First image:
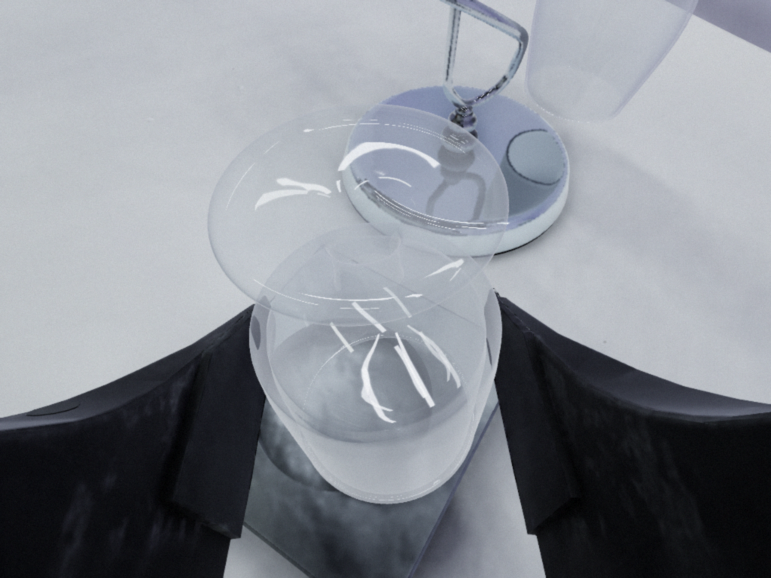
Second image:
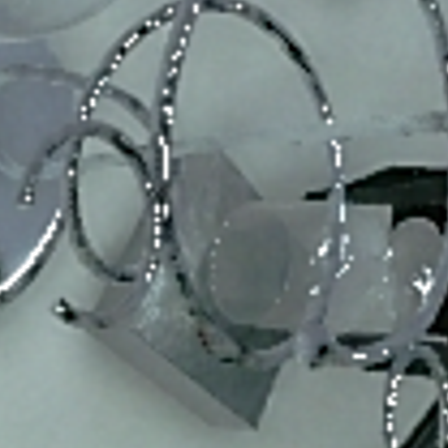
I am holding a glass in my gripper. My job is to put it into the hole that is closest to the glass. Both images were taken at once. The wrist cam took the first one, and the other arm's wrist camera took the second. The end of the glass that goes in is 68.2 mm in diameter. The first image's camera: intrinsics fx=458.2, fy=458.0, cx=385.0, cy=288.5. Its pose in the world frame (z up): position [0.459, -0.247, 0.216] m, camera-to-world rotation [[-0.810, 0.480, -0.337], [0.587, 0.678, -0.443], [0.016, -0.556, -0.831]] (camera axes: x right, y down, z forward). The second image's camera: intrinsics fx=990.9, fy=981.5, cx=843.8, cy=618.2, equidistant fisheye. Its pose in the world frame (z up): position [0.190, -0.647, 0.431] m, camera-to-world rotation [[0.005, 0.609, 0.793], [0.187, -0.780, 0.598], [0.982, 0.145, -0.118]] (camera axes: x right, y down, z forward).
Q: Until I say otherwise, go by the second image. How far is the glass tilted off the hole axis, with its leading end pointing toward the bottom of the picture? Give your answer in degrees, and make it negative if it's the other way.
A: -4

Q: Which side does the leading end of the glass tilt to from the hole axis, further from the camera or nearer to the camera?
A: Further

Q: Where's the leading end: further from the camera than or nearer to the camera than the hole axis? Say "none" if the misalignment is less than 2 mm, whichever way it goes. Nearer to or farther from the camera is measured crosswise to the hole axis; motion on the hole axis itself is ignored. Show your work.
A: The second image: leading end at [253, 263], hole at [237, 295]
The first image: leading end at [387, 408], hole at [343, 395]
Let g be the gap along the axis, d the offset away from the second image's camera, and s the offset downward in the second image
s ≈ -17.6 mm
In the second image it looks 8.2 mm out along the axis: 0.72 g + 0.69 d + 0.01 s = 8.2
In the first image it looks -8.3 mm out along the axis: 0.36 g - 0.92 d + 0.17 s = -8.3
Solving: g = 4.4 mm, d = 7.5 mm
Final answer: Further
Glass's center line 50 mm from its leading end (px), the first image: [378, 347]
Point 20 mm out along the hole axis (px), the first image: [339, 375]
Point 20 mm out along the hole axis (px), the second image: [263, 295]
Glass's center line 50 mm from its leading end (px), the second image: [319, 267]
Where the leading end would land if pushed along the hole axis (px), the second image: [247, 263]
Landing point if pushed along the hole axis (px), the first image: [387, 412]

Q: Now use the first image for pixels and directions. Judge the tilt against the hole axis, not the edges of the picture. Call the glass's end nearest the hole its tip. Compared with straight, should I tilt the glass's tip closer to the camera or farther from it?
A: Farther from the camera.

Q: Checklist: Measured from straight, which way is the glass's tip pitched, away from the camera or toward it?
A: The tip is pitched 2° toward the camera.

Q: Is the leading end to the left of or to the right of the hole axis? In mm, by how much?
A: Right, 17.1 mm

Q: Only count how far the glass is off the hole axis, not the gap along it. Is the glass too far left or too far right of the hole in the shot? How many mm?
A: Right, 17.1 mm

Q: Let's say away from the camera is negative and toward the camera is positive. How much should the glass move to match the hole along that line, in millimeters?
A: -8.6 mm

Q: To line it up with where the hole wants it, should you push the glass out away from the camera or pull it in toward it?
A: Push out
